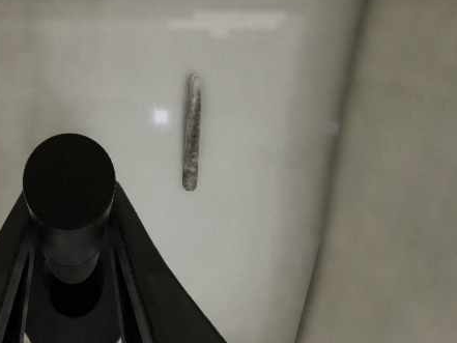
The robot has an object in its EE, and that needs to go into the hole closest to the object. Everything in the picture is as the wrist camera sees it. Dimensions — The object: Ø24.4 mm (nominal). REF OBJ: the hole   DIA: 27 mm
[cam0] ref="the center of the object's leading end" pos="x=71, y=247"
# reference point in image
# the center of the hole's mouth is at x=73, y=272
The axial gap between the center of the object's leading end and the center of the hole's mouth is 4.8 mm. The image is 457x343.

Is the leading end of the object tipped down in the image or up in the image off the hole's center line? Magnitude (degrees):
Up, 2°

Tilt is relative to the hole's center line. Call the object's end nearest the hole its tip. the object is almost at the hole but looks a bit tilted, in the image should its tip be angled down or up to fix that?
its tip should be angled down.

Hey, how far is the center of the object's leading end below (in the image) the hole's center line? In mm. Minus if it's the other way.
-7.8

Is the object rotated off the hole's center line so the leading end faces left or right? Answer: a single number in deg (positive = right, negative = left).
-1

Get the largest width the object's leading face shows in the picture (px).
68 px

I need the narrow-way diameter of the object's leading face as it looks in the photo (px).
53 px

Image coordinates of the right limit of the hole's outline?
x=104, y=272

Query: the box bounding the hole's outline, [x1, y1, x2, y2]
[43, 235, 104, 317]

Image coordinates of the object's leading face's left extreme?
x=45, y=247

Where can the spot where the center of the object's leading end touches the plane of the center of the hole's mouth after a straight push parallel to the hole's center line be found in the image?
x=72, y=250

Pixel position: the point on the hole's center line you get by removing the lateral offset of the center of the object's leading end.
x=73, y=269
